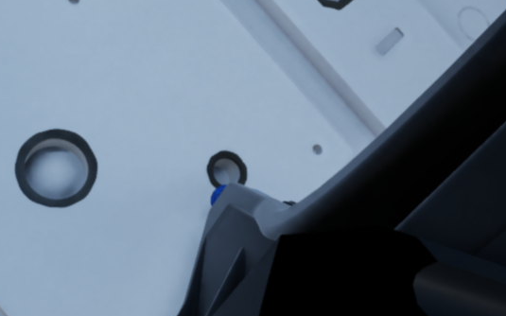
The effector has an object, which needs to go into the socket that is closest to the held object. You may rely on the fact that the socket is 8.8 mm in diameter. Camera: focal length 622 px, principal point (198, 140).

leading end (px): (224, 199)
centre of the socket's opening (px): (227, 172)
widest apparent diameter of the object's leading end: 31 px
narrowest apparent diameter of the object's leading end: 29 px
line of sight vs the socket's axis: 25°
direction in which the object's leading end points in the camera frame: [-0.22, -0.09, 0.97]
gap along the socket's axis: 13.0 mm
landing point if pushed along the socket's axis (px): (209, 208)
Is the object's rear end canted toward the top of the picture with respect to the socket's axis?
no
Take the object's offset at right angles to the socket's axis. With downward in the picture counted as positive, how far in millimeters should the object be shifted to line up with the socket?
-11.3 mm
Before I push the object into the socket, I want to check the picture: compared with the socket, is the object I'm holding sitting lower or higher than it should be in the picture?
lower
